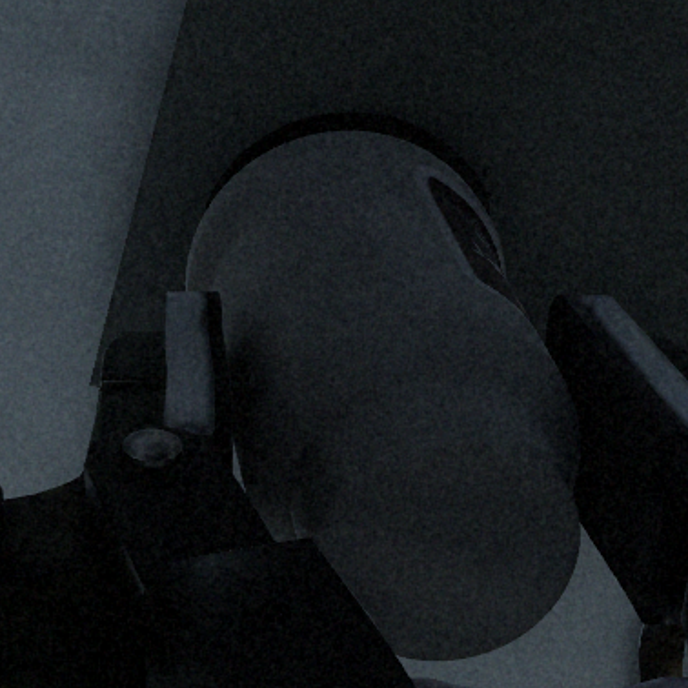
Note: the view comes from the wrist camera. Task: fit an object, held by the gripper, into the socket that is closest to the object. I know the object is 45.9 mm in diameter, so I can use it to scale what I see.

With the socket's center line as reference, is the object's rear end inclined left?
no

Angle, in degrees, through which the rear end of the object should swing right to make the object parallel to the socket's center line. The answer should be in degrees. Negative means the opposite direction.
-7
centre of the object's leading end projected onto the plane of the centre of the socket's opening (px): (338, 243)
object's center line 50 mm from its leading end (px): (400, 446)

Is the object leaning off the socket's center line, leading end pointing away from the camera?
yes

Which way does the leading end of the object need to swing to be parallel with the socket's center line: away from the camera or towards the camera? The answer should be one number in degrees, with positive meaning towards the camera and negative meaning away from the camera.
2
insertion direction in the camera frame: [0.12, -0.34, 0.93]
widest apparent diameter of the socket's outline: 303 px
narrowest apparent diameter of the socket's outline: 276 px

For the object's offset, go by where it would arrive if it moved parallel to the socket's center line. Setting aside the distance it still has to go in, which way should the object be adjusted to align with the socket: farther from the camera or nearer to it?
Farther

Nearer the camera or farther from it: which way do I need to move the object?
Farther from it.

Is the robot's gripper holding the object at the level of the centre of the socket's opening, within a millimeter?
no
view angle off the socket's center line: 23°
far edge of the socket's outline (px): (350, 390)
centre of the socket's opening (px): (346, 256)
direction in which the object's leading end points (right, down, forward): [0.00, -0.30, 0.95]
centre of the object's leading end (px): (339, 277)
